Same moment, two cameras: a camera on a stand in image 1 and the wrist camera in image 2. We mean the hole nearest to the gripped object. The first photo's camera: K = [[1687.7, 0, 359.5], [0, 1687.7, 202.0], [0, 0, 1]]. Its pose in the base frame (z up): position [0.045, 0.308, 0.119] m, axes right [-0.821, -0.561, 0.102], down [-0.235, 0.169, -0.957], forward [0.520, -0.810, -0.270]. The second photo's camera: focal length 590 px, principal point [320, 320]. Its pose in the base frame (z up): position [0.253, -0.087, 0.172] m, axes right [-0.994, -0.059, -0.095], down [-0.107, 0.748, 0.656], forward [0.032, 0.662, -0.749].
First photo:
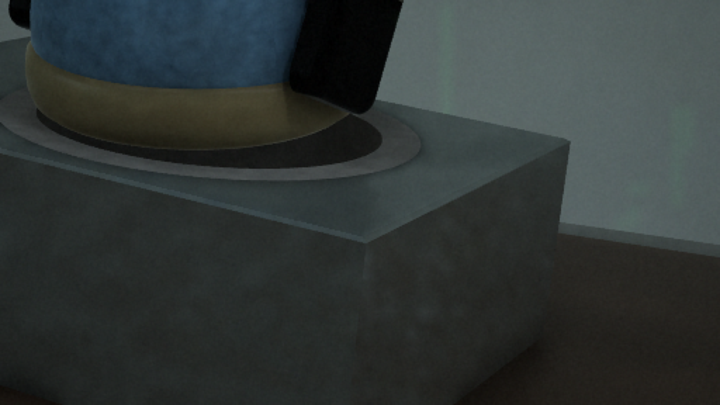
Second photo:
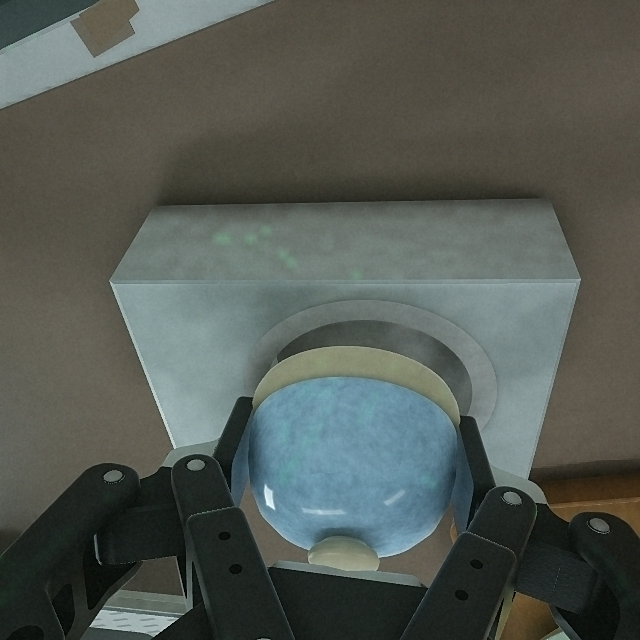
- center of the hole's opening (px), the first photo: [211, 122]
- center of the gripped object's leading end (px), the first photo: [197, 98]
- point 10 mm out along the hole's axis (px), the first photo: [215, 71]
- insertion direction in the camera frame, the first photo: [-0.10, 0.96, 0.27]
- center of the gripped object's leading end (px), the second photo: [355, 405]
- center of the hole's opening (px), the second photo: [367, 397]
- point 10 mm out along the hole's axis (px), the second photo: [366, 421]
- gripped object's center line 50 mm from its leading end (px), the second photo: [343, 563]
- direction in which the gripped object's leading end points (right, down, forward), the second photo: [0.10, -0.74, 0.66]
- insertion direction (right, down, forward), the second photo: [0.10, -0.66, 0.75]
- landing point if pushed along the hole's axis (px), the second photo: [356, 395]
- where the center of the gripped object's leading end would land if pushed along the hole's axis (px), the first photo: [195, 117]

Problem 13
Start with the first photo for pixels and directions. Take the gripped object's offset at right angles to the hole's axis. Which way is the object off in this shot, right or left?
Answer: It's off to the left.

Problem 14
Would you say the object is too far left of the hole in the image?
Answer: Yes

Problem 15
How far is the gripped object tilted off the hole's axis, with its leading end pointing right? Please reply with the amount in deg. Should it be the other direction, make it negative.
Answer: 5

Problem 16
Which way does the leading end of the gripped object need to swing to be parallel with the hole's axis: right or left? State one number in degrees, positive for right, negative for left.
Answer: -5

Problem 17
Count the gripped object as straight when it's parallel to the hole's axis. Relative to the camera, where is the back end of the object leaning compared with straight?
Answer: Toward the camera

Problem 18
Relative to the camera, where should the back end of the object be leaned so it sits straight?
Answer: Away from the camera

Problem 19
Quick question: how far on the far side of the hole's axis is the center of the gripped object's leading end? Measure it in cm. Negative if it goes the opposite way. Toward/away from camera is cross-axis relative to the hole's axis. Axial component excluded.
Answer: 0.23

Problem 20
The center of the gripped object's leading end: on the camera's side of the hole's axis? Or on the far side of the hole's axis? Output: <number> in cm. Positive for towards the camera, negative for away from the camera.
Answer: -0.23

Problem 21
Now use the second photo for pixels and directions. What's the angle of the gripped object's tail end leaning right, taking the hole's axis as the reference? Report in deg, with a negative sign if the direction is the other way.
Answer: -1
